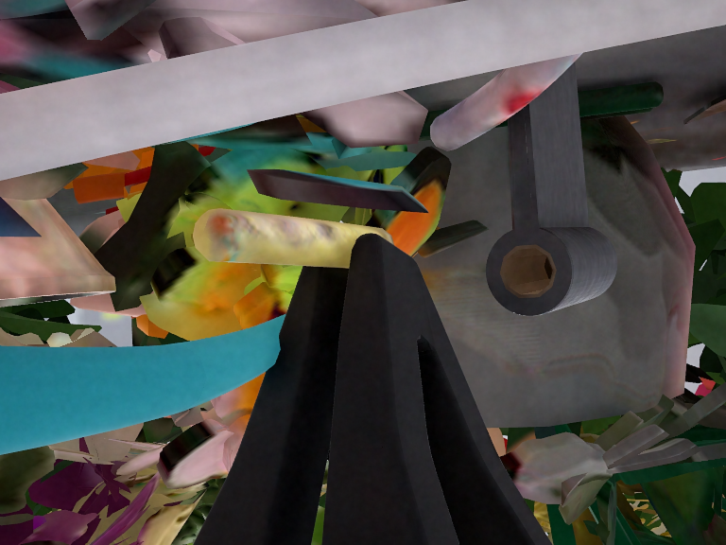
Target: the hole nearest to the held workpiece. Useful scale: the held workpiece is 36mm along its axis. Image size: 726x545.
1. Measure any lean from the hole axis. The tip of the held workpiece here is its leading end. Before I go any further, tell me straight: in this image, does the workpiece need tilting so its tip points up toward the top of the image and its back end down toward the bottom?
Yes

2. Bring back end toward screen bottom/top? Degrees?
Toward screen bottom, 5°

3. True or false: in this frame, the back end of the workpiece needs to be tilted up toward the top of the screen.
False

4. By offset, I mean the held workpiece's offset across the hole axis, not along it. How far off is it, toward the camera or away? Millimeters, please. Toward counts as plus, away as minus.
-18 mm

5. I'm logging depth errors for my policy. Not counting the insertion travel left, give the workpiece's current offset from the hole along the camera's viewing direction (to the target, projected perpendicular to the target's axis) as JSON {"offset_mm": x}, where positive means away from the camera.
{"offset_mm": 18}

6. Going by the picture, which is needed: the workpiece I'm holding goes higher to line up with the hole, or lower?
lower

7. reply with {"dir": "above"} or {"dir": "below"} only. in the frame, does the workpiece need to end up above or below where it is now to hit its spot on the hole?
{"dir": "below"}

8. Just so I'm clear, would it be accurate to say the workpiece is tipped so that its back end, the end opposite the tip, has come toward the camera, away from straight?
No

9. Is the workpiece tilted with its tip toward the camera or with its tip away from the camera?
It's tilted 7° with its tip toward the camera.
